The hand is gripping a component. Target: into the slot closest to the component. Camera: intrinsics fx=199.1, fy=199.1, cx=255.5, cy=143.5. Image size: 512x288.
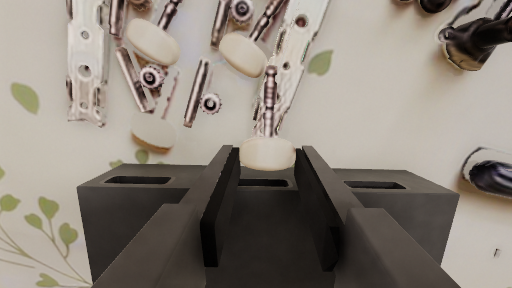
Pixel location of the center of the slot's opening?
(259, 182)

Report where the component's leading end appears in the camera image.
(266, 169)

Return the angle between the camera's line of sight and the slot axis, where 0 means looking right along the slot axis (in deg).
67°

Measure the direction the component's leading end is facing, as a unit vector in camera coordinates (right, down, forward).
[-0.03, 0.99, 0.12]

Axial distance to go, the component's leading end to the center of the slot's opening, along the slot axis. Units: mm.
6.1 mm

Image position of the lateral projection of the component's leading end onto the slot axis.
(259, 169)

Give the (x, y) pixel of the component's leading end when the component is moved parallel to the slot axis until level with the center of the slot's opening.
(266, 183)

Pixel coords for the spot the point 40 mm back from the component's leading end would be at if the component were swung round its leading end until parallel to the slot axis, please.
(271, 69)

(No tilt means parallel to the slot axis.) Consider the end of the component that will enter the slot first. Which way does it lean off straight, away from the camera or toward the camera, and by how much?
Toward the camera, 6°

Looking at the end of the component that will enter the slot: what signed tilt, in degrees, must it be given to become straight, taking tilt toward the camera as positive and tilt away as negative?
-6°

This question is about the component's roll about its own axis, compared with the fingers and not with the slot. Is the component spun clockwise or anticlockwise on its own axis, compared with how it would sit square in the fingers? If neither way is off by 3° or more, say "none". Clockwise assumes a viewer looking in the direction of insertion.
none

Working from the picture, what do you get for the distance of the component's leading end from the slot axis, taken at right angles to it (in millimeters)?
3.0 mm
